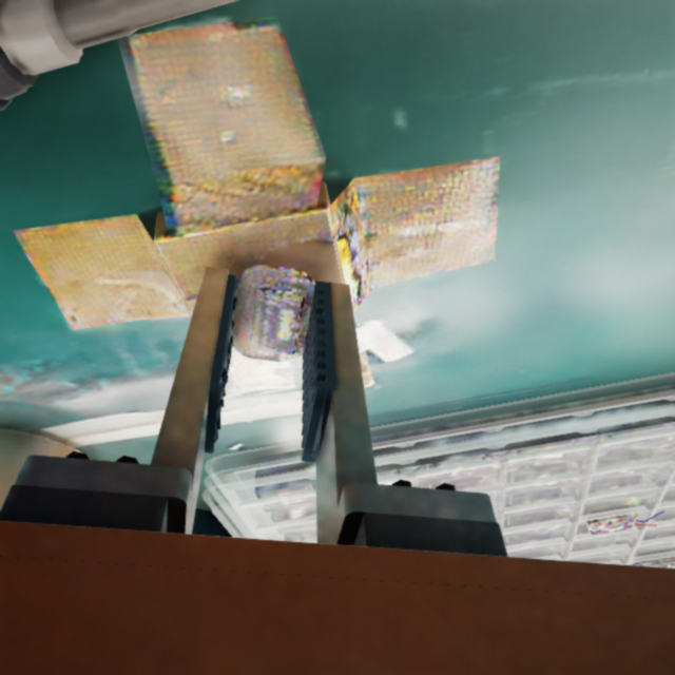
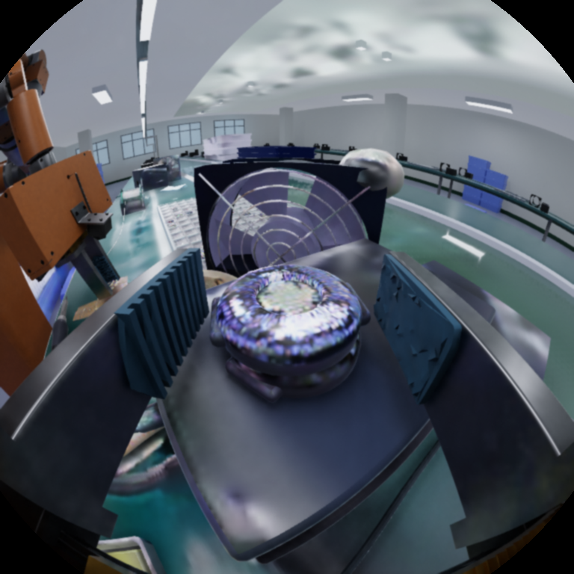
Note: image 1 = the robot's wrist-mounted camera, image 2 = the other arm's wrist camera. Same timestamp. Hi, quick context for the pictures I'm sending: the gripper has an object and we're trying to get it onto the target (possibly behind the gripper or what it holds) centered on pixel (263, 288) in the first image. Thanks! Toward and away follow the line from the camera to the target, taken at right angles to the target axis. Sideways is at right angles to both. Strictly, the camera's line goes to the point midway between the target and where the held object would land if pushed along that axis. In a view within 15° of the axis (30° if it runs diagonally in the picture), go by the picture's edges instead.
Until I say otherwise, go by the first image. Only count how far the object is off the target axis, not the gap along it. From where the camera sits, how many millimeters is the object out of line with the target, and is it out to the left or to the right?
2 mm, to the right
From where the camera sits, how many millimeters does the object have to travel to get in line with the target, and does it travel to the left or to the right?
2 mm, to the left
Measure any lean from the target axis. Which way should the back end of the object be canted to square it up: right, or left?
It should be canted right.
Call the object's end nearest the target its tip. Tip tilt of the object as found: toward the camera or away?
As found, the tip is tilted 19° away from the camera.
